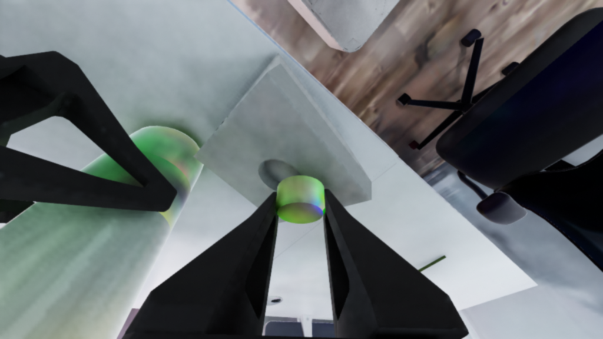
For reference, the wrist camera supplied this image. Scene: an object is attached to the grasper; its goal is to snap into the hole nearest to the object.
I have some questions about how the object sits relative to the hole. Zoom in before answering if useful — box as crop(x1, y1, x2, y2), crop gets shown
crop(220, 100, 390, 270)
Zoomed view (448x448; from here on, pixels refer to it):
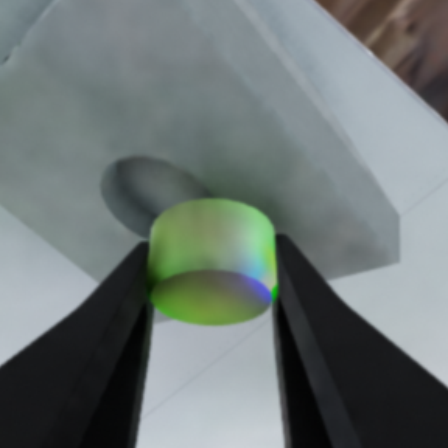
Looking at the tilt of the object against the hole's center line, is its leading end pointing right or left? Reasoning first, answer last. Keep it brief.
Leading end at (213, 236)
10 mm back along its center line: (212, 272)
If it were straight, that would be at (200, 268)
The difference has a component of 11.9 px right
At about 4.3 px/mm, that's 11.9 / 4.3 = 2.8 mm
Its tail end leans asin(2.8 / 10) = 16° that way, so its leading end points left
So: left
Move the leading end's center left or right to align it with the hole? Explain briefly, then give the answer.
Leading end at (213, 236), hole at (158, 204)
Gap along the axis ≈ 9.5 mm
Pushed straight in, it lands at (223, 209)
Its miss has a component of 61.0 px right
Scale that way ≈ 3.75 px/mm
Offset = 61.0 / 3.75 = 16.3 mm
So: left
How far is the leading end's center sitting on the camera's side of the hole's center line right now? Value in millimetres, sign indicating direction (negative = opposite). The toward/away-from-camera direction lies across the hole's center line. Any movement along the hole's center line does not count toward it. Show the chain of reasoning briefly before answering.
Leading end at (213, 236), hole at (158, 204)
Gap along the axis ≈ 9.5 mm
Pushed straight in, it lands at (223, 209)
Its miss has a component of 21.7 px closer to the camera
Scale that way ≈ 2.43 px/mm
Offset = 21.7 / 2.43 = 8.9 mm
So: 8.9
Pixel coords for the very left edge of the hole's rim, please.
(100, 179)
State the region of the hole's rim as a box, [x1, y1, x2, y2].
[99, 155, 219, 247]
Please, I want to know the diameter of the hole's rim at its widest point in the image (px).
127 px
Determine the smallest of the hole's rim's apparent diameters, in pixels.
80 px
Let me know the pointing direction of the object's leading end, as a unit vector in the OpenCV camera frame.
[0.02, -0.76, 0.65]
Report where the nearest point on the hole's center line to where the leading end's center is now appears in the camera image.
(145, 230)
